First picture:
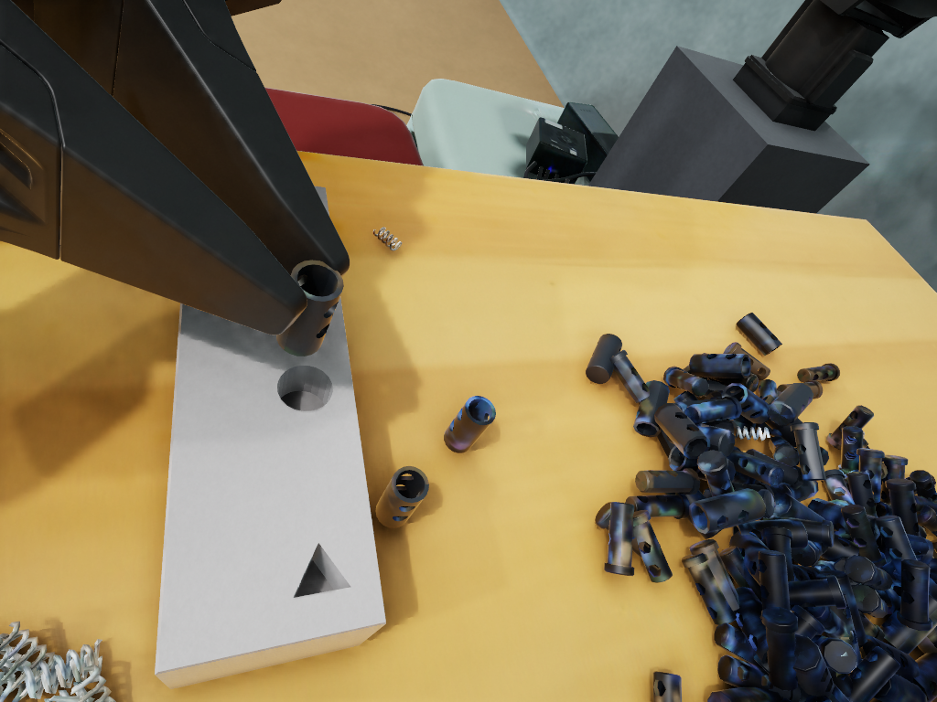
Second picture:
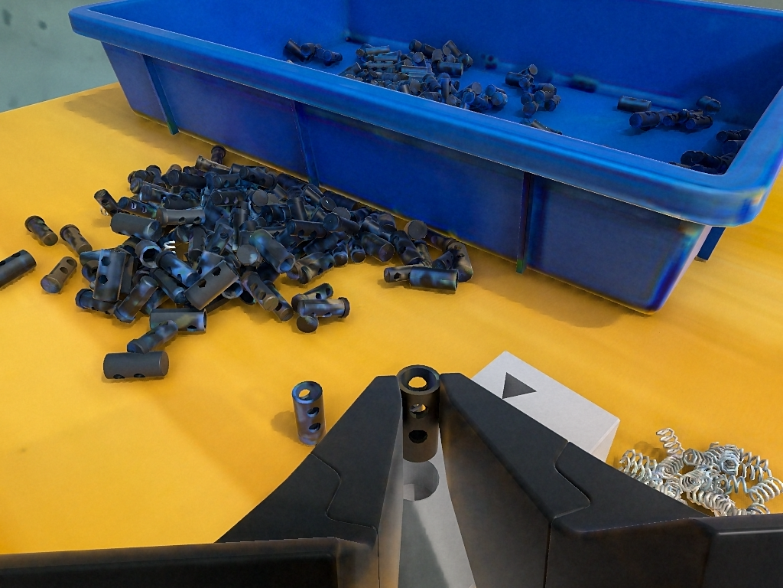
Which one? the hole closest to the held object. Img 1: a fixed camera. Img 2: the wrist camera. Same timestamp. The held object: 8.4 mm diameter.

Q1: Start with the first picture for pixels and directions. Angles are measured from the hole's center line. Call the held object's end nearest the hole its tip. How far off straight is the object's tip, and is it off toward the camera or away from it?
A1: 3°, away from the camera

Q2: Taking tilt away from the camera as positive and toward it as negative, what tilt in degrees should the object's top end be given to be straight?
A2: +3°

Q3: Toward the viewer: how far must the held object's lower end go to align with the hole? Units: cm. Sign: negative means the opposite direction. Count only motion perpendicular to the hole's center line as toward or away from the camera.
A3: 0.15

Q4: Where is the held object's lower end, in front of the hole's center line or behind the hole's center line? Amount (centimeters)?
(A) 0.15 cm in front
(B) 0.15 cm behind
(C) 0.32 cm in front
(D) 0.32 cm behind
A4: B

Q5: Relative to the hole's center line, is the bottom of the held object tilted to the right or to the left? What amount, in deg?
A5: left, 5°

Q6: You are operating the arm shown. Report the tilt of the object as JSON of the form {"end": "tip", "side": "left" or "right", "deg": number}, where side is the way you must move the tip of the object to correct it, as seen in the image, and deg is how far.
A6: {"end": "tip", "side": "right", "deg": 5}
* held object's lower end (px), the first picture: [299, 338]
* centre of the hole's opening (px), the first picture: [305, 387]
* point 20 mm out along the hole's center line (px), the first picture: [316, 331]
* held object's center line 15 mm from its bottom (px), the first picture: [314, 291]
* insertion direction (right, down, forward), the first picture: [-0.34, 0.57, 0.75]
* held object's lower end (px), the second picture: [416, 447]
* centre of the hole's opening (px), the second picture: [413, 477]
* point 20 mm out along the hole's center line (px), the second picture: [415, 418]
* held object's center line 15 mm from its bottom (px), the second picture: [418, 391]
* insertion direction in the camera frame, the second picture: [0.01, 0.79, 0.62]
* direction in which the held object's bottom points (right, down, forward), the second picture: [0.01, 0.84, 0.54]
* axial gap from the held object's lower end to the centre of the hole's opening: 1.50 cm
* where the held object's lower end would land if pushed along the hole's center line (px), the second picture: [415, 490]
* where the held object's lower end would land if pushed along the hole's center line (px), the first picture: [292, 379]

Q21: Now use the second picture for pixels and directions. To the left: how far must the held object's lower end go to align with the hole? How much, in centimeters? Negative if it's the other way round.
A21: 0.05

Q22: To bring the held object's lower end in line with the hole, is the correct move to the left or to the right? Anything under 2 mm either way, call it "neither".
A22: neither
